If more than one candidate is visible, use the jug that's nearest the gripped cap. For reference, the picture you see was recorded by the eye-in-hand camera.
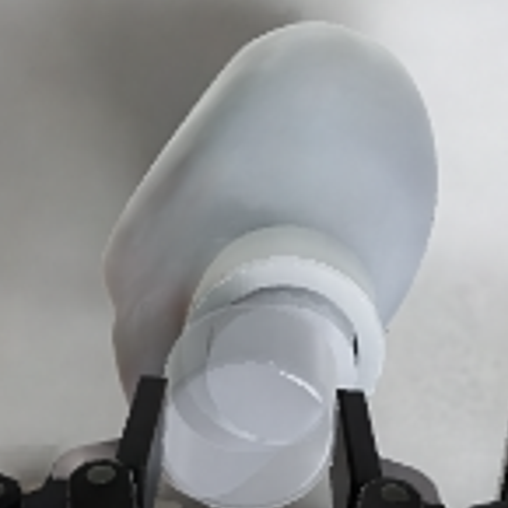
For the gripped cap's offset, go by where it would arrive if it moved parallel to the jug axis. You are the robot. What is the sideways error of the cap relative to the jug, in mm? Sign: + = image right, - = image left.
-7.8 mm
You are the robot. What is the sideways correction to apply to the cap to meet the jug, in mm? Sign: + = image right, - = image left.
+7.8 mm
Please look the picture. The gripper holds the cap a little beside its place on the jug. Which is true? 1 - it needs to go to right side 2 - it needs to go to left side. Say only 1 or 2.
1
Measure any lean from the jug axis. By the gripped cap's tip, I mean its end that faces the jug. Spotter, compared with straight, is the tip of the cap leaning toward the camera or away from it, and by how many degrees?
Toward the camera, 4.1°
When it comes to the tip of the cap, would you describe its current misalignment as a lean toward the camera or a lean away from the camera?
Toward
